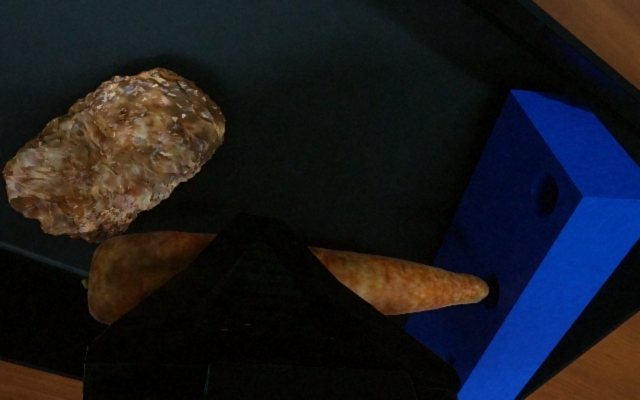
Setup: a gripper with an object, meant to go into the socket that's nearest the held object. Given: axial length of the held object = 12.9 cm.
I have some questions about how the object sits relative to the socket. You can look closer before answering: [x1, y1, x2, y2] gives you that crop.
[400, 220, 560, 380]
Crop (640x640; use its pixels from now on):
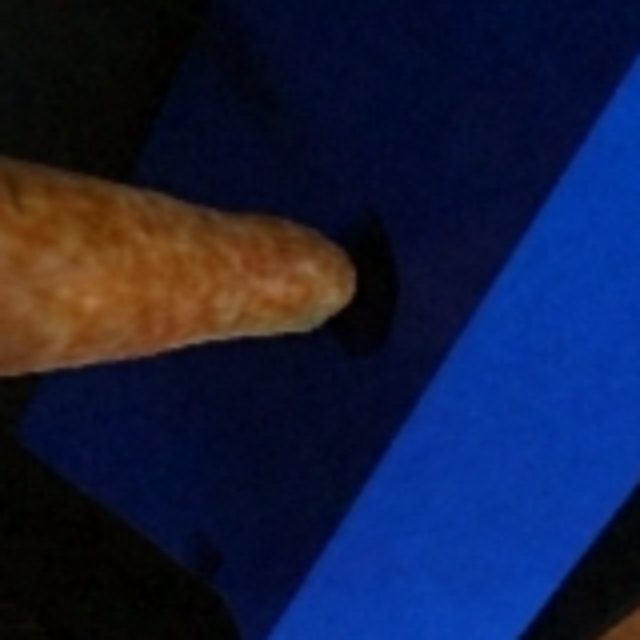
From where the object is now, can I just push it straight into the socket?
Not yet. Tilt the object's tail end 6° away from the camera, pivoting on its leading end. Shift the object 1.7 mm away from the camera. Then push it straight in.
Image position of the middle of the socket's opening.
[357, 278]
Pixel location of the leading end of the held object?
[351, 278]
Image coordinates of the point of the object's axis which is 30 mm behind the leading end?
[32, 270]
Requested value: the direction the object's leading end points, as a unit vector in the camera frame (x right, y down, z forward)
[0.95, 0.07, 0.29]
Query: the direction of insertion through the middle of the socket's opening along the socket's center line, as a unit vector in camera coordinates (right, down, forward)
[0.98, 0.05, 0.19]
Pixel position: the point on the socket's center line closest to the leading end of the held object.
[341, 278]
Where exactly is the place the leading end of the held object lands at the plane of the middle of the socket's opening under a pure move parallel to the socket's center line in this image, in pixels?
[366, 278]
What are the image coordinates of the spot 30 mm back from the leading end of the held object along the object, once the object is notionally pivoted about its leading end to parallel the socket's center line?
[17, 272]
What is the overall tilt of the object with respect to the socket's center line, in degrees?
6°
